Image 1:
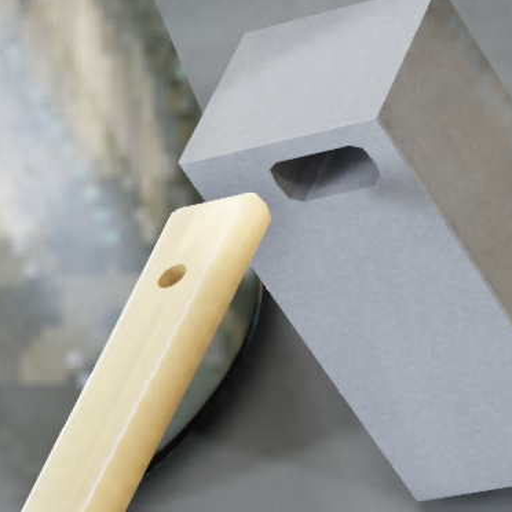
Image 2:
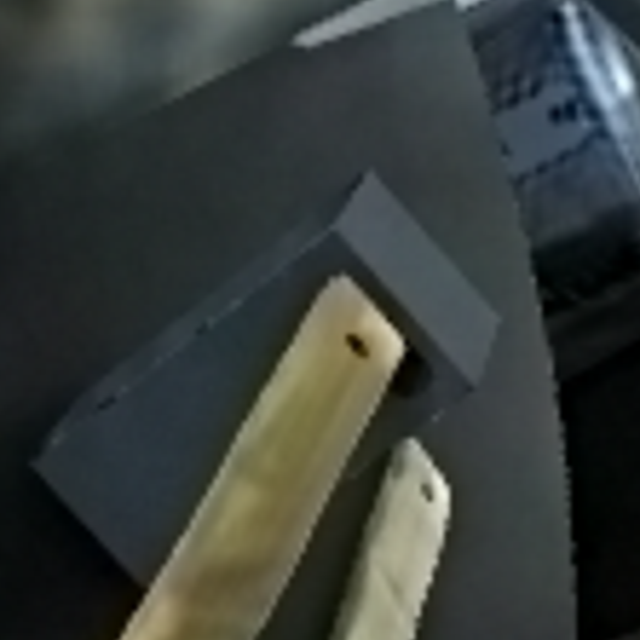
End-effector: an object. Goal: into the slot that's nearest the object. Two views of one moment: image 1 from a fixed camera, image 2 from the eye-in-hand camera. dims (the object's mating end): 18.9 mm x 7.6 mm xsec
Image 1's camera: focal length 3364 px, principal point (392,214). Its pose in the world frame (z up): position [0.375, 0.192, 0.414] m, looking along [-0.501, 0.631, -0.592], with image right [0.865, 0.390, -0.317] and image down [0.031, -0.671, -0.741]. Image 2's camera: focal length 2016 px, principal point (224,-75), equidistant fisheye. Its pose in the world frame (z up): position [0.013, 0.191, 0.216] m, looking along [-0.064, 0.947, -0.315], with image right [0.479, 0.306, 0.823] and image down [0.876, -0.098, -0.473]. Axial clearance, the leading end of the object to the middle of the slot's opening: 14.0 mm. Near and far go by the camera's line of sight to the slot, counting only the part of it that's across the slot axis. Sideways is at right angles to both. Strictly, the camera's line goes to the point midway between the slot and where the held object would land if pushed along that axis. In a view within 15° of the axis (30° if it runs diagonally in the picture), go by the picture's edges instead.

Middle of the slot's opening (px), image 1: (325,173)
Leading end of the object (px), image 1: (224,210)
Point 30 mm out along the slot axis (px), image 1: (269,294)
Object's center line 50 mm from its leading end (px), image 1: (117,419)
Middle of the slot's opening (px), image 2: (388,353)
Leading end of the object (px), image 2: (364,316)
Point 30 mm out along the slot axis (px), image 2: (358,417)
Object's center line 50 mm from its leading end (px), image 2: (306,426)
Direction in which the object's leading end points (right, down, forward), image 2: [0.25, -0.18, 0.95]
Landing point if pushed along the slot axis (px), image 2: (378,289)
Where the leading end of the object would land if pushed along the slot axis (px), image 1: (251,155)
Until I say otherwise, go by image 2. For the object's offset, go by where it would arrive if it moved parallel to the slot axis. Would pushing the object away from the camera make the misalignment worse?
No
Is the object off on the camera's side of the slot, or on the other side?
the camera's side
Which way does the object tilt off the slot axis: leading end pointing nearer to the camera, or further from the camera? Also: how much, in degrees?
Further, 1 degree
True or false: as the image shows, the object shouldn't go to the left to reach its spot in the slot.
True
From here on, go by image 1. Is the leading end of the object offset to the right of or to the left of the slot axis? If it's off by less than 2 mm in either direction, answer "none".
Left
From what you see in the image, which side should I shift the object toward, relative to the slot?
The right
